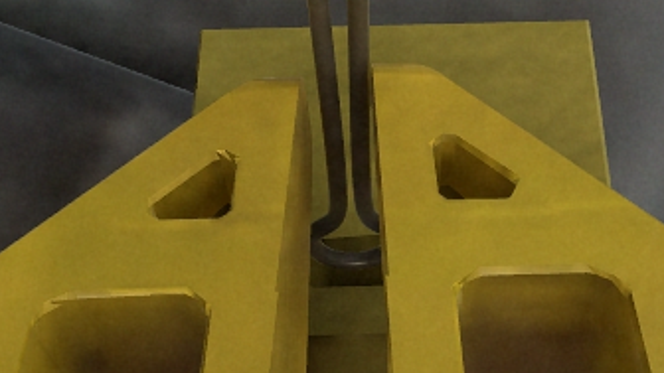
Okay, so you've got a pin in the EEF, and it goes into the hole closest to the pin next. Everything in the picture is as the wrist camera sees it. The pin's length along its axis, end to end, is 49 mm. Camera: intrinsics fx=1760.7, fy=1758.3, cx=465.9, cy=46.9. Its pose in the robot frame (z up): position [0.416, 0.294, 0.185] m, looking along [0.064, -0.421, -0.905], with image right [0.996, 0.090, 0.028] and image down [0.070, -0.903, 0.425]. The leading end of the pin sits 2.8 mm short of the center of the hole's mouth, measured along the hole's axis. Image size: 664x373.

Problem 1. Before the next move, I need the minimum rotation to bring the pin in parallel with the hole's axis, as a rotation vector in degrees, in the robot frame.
[-9, -1, 0]

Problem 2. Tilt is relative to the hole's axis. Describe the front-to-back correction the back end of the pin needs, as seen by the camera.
Leaning away from the camera

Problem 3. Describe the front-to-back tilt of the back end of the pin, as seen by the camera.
Leaning toward the camera

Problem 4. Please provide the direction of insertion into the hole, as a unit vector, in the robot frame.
[0.09, -0.95, -0.31]

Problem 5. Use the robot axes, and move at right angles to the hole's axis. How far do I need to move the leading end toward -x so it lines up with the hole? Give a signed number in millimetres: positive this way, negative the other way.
-1

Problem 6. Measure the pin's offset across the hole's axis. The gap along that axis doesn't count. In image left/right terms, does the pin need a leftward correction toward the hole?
No

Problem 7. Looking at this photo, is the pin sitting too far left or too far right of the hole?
It's sitting too far left.

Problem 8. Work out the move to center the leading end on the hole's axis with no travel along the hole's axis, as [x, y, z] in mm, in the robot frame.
[1.3, 1.0, -2.8]

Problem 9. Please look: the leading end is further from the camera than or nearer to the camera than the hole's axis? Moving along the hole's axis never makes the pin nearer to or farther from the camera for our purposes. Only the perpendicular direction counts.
nearer

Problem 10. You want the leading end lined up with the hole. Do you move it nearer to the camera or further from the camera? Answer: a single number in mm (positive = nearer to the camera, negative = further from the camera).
-3
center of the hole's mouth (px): (372,259)
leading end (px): (355,265)
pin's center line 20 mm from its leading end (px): (345,131)
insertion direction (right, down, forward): [0.00, 0.73, 0.69]
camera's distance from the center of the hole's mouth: 15.4 cm
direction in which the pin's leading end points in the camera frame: [-0.02, 0.60, 0.80]
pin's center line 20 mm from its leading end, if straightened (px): (344,97)
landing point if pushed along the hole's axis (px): (356,286)
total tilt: 9°
